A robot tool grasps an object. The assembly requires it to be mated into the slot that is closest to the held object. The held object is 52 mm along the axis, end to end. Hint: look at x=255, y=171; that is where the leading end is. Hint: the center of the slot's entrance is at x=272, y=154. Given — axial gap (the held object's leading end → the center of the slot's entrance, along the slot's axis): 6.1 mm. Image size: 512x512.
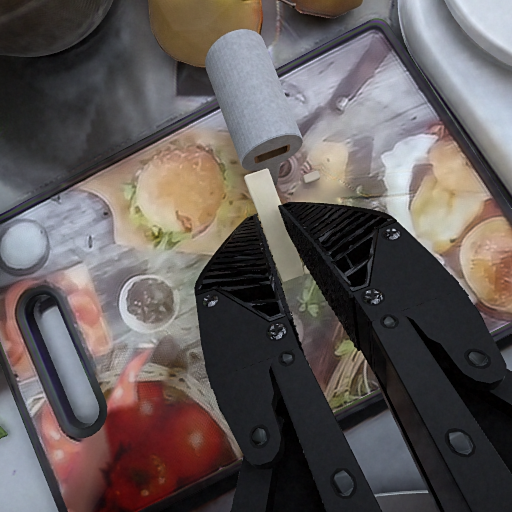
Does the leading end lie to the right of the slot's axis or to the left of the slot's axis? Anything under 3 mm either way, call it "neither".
Left
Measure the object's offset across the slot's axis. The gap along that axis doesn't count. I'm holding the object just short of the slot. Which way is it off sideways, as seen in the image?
Left.
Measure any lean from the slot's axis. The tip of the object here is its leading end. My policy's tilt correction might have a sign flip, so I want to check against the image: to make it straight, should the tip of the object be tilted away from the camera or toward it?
The tip should be tilted away from the camera.
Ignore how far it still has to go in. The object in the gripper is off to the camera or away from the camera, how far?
To the camera, 3.8 mm.
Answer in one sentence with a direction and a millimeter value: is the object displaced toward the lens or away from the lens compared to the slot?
It is displaced 3.8 mm toward the lens.
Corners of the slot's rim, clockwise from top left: x=256, y=156, x=287, y=144, x=287, y=151, x=257, y=162
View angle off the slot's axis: 67°
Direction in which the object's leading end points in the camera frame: [-0.34, -0.92, -0.18]
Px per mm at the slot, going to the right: 2.2
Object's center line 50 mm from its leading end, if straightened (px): x=294, y=277
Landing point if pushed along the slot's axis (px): x=250, y=159
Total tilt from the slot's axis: 17°
